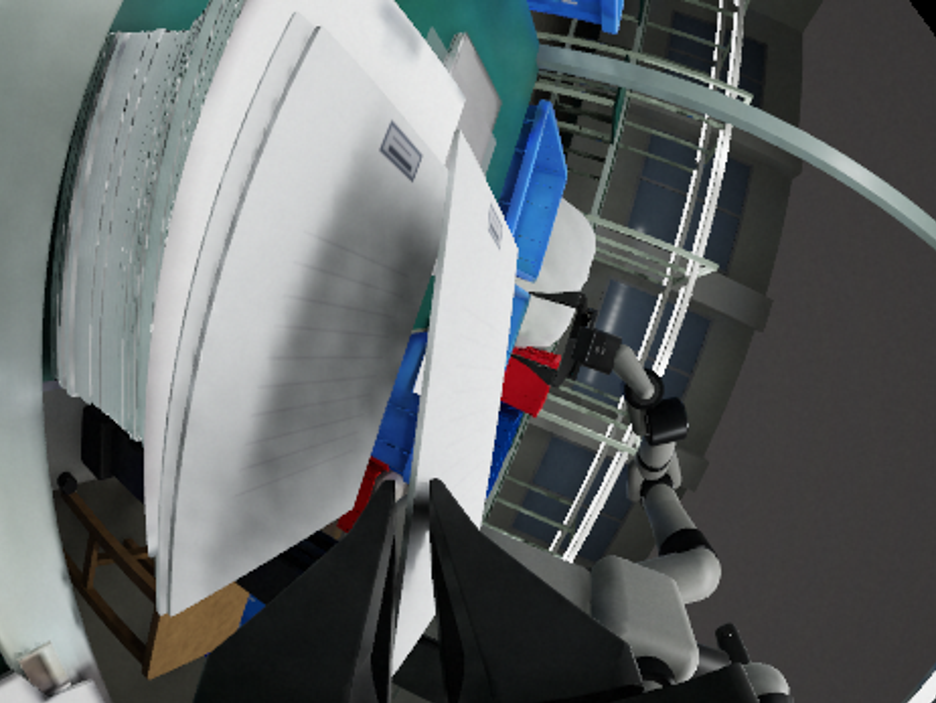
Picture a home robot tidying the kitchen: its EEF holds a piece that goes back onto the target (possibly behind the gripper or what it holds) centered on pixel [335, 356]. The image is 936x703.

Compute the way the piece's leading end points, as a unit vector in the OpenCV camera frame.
[-0.93, -0.14, 0.34]
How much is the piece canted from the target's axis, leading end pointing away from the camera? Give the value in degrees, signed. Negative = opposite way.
3
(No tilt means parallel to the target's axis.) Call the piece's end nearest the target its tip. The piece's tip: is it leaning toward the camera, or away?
away
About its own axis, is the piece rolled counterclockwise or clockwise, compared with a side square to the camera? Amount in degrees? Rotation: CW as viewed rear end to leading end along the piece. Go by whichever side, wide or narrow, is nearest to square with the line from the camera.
Counterclockwise, 6 degrees
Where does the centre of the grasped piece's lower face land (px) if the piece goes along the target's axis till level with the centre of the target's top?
(376, 372)
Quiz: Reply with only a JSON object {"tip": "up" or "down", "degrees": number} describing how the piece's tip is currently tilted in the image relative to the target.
{"tip": "down", "degrees": 13}
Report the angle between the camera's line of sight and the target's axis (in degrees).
61 degrees
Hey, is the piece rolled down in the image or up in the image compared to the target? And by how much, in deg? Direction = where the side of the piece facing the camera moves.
Up, 3 degrees
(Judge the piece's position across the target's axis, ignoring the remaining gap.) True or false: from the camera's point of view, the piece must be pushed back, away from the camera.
False
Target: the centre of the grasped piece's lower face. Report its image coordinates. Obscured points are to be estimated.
(469, 411)
